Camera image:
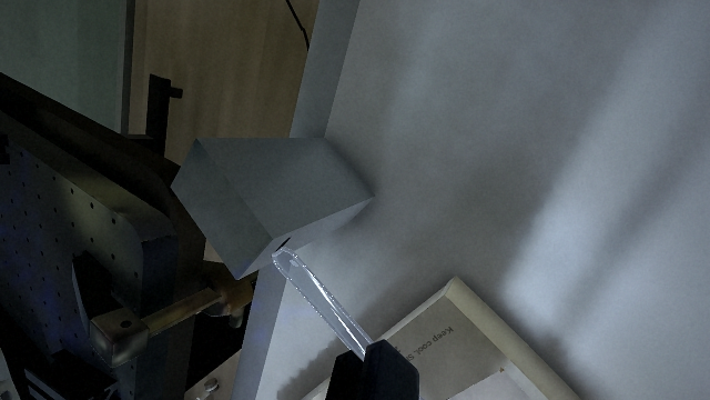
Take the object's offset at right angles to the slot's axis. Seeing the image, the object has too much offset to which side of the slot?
The left
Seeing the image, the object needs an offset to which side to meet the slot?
The right
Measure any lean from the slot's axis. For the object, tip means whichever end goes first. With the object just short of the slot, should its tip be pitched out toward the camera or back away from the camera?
Back away from the camera
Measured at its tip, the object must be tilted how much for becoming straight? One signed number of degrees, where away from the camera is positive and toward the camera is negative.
+19°
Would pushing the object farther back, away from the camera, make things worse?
No
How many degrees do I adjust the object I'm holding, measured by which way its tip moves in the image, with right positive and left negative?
4°
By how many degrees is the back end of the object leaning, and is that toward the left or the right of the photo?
4°, toward the right.
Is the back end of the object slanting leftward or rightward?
It slants rightward.
